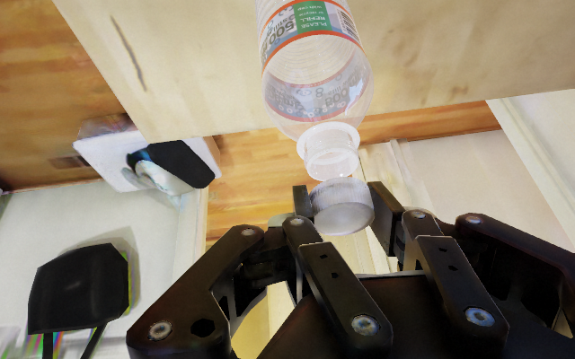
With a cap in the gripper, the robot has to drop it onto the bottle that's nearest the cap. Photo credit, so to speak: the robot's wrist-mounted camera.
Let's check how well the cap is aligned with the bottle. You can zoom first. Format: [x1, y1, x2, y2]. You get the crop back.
[260, 100, 400, 240]
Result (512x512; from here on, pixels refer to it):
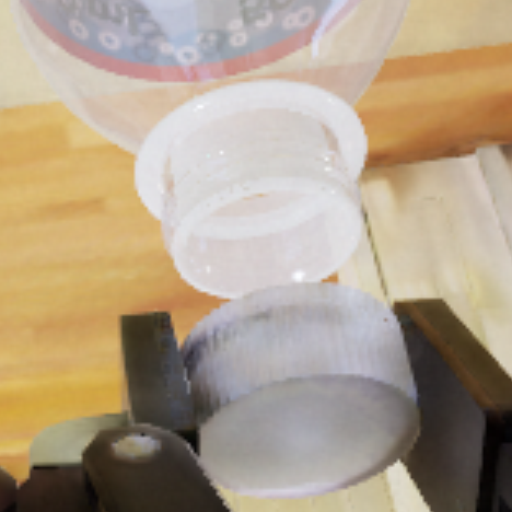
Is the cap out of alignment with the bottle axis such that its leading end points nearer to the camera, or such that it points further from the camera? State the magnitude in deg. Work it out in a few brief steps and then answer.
If it were straight, the cap would be seen about 59° from end-on
It's seen about 54° from end-on
Its tail end leans 59 - 54 = 5° nearer to the camera, so its leading end points further from the camera
Answer: Further, 5°
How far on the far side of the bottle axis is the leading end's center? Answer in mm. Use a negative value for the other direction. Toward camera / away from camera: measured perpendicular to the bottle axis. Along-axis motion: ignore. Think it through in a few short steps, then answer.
Leading end at (287,351), bottle at (267,246)
Gap along the axis ≈ 9.3 mm
Pushed straight on, it lands at (276,295)
Its miss has a component of 50.3 px further from the camera
Scale that way ≈ 4.18 px/mm
Offset = 50.3 / 4.18 = 12.0 mm
Answer: 12.0
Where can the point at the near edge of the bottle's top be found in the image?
(255,187)
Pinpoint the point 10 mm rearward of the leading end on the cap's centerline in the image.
(300,412)
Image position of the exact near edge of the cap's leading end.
(273,282)
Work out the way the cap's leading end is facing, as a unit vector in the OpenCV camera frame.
[-0.07, -0.77, 0.64]
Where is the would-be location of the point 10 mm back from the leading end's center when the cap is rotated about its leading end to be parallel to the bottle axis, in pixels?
(301,416)
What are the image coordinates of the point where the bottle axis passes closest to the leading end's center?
(278,304)
